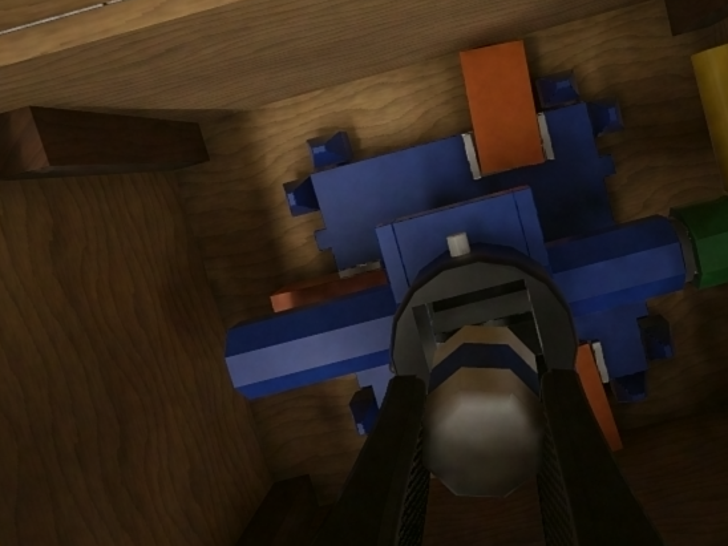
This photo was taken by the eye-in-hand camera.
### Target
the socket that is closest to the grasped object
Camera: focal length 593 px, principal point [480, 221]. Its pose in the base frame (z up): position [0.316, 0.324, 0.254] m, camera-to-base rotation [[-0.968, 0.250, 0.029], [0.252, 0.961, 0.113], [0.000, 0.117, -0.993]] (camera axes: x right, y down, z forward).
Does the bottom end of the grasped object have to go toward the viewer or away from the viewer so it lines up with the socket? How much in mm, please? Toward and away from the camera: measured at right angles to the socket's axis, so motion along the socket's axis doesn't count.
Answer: 0 mm
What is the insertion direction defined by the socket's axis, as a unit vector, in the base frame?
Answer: [0.00, 0.00, -1.00]
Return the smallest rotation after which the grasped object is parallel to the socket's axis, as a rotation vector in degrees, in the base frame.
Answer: [8, -3, 0]
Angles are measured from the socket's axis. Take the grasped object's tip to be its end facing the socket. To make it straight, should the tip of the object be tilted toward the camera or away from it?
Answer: The tip should be tilted 9° away from the camera.
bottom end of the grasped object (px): [483, 366]
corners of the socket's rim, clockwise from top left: [410, 306], [525, 277], [555, 395], [443, 423]
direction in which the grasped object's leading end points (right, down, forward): [0.01, -0.27, 0.96]
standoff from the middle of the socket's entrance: 9 mm
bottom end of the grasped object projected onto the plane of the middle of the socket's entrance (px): [483, 353]
